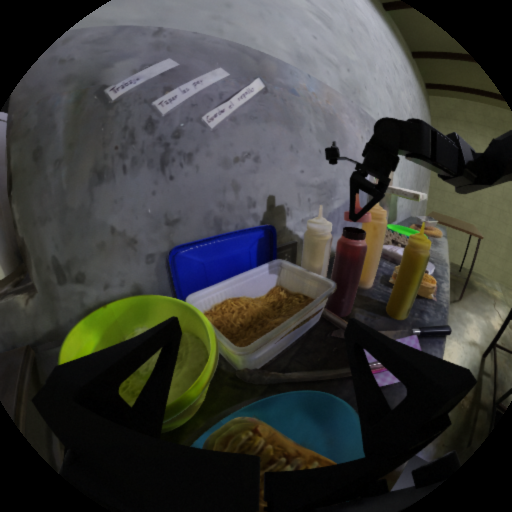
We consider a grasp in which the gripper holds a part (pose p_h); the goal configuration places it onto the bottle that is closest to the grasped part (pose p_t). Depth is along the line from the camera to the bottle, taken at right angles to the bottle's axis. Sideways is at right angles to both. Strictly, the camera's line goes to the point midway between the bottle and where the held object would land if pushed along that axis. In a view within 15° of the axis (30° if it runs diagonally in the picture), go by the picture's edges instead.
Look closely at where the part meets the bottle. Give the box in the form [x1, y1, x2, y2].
[300, 160, 400, 260]
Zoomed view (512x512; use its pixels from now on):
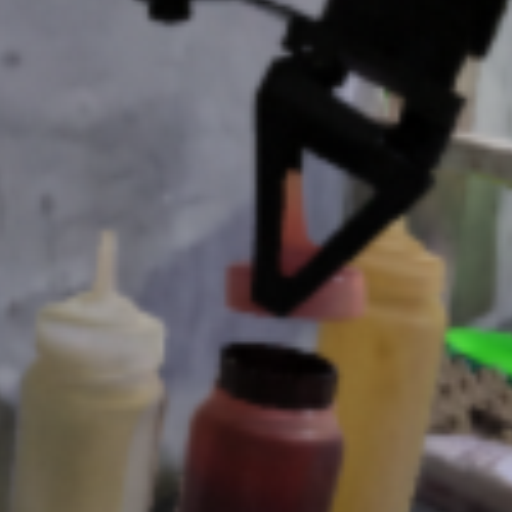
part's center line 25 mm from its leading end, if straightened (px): [302, 247]
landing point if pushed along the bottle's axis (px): [287, 363]
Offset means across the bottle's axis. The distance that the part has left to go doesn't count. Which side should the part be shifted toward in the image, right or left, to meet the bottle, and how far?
Left, 3.8 mm
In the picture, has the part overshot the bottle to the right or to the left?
It has overshot to the right.
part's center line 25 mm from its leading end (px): [295, 246]
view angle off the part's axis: 81°
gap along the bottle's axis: 21.4 mm
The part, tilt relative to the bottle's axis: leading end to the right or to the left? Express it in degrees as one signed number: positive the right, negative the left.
6
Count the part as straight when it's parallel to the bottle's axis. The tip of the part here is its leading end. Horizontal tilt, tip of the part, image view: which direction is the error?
Right
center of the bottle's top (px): [278, 358]
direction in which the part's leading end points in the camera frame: [0.08, 0.95, 0.31]
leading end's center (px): [294, 310]
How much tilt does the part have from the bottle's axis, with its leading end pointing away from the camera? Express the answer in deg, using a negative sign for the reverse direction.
-3
